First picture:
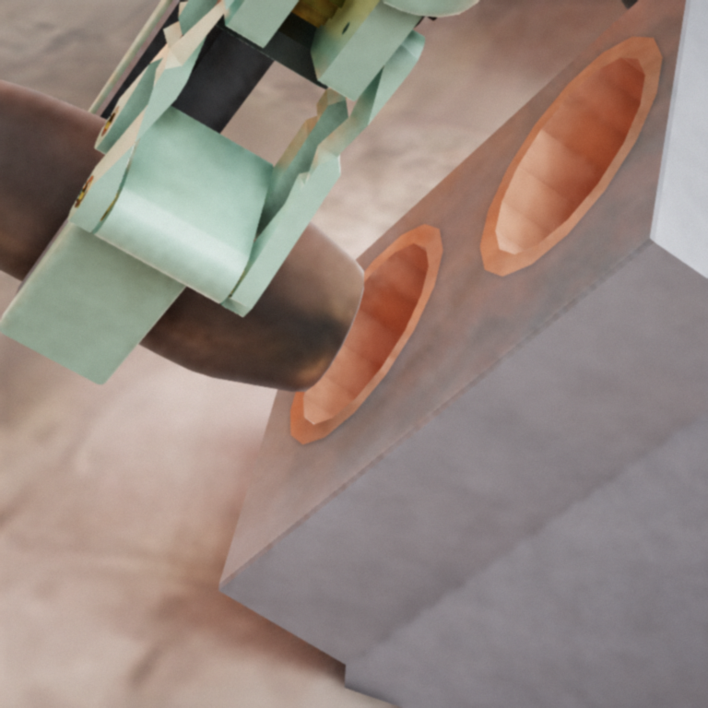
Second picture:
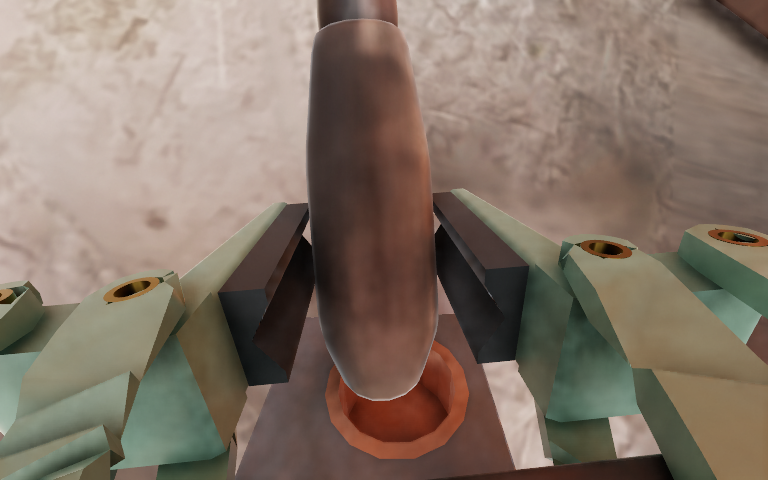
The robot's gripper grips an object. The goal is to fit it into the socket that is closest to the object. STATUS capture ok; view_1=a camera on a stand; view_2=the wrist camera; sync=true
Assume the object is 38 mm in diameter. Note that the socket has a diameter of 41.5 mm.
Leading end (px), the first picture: (336, 332)
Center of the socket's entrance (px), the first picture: (364, 333)
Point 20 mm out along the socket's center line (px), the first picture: (283, 280)
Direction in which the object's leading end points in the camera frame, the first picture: [0.88, 0.43, 0.20]
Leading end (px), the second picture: (382, 371)
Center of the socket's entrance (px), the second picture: (396, 381)
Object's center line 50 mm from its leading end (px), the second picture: (373, 238)
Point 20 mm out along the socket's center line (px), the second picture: (394, 342)
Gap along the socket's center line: 6.1 mm
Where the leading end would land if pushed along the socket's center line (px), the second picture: (383, 382)
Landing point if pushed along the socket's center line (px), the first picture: (361, 347)
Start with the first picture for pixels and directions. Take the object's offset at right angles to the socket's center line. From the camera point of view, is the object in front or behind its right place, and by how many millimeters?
In front, 3.5 mm
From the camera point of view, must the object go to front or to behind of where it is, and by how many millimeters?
To behind, 3.5 mm
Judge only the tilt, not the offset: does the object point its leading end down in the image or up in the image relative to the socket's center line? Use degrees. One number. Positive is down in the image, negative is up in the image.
-7
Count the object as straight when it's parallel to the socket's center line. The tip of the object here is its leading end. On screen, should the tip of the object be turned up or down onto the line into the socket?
down
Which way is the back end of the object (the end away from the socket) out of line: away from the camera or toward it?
Away from the camera
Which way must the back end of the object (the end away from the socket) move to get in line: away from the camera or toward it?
Toward it
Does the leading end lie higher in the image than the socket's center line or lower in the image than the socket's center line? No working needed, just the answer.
Lower
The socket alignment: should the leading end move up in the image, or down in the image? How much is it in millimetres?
Up, 2.9 mm
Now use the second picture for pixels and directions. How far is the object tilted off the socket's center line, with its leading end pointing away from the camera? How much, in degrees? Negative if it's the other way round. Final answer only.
-9
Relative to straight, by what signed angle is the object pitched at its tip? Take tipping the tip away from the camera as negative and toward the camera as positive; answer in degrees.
+9°
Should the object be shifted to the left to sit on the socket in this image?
No
